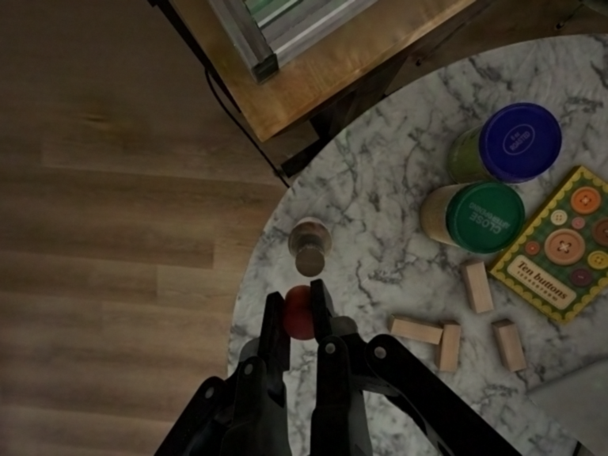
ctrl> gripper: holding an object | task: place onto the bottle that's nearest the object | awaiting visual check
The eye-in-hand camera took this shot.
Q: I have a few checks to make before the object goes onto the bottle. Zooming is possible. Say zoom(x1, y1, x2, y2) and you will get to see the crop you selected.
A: zoom(230, 230, 390, 390)
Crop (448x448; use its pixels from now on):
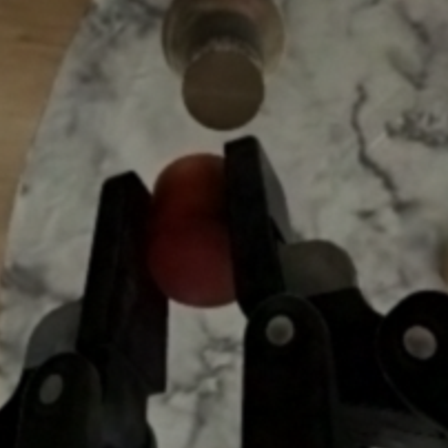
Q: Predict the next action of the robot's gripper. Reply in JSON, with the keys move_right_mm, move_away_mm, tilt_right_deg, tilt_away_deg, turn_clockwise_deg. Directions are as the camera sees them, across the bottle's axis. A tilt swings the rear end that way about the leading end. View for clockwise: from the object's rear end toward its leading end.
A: {"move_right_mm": 3.1, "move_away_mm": -20.6, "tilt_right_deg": 2, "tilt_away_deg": -16, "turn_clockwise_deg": 0}
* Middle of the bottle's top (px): (223, 91)
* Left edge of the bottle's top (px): (181, 89)
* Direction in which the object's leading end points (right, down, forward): [0.06, -0.36, 0.93]
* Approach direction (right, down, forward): [0.03, -0.10, 0.99]
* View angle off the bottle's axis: 15.0 degrees
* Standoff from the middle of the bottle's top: 17.8 mm
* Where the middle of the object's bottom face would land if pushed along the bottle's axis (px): (208, 168)
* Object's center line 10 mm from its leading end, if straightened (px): (204, 219)
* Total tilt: 15.6 degrees
